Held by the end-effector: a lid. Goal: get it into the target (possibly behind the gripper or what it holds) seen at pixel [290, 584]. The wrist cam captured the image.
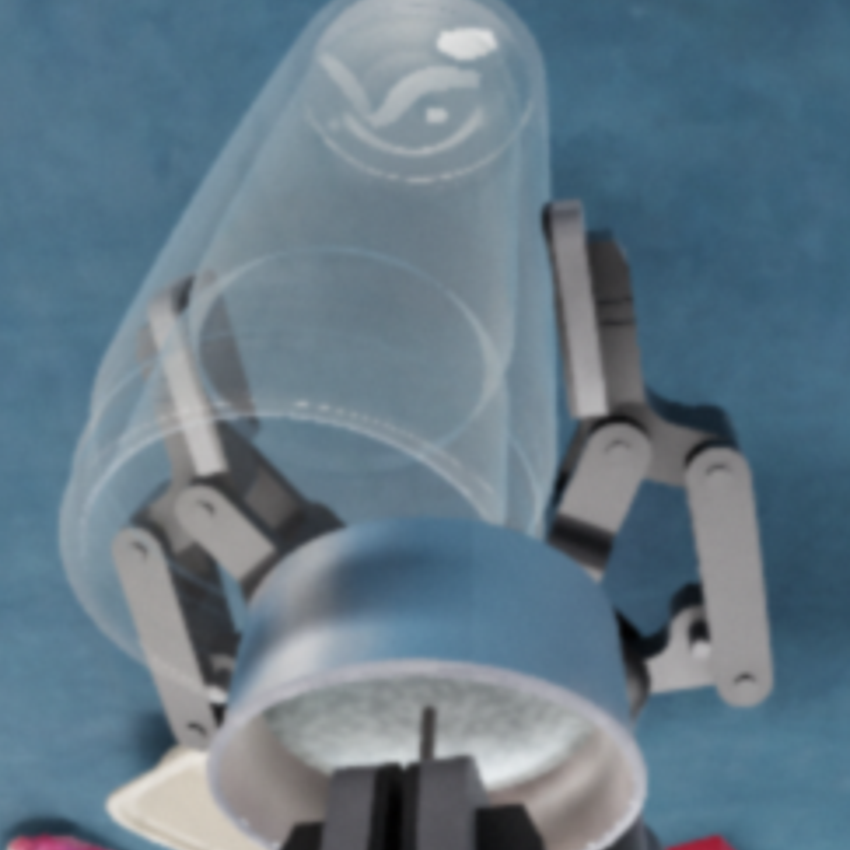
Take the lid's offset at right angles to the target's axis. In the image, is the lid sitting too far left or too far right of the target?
Right
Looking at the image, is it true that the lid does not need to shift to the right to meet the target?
Yes
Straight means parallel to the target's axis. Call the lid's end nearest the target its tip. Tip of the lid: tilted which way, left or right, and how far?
2° to the left
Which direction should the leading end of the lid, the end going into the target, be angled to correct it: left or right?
right
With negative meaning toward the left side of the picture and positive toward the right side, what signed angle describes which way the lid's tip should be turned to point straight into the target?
+2°
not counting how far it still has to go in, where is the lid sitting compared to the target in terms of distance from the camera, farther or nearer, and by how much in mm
farther, 3.2 mm
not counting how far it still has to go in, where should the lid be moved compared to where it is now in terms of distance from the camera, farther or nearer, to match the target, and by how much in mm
nearer, 3.2 mm
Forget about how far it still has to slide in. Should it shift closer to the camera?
Yes
